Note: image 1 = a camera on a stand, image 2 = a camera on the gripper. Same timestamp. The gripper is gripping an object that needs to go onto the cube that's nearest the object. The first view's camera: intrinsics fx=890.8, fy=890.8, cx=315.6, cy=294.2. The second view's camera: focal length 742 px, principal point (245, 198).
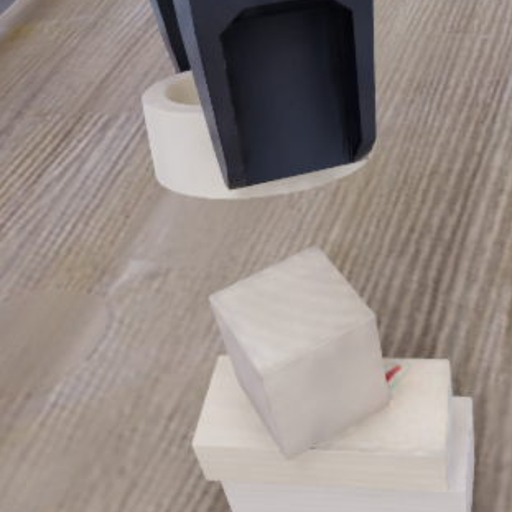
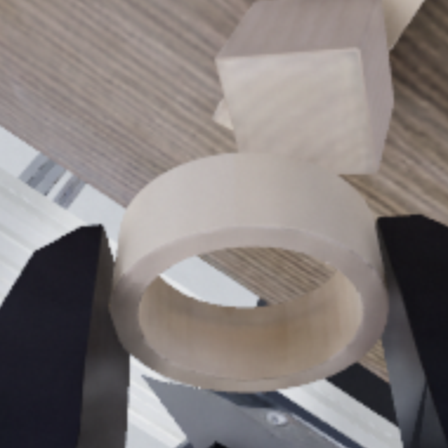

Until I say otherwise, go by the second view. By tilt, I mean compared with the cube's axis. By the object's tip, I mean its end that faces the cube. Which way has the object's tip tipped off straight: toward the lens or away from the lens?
Toward the lens, by 3.0°.
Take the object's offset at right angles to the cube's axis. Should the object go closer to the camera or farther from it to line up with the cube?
Closer
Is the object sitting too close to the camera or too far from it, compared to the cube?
Too far
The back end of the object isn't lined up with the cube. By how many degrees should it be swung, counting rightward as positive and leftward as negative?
-17.9°
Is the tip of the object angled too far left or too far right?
Too far left
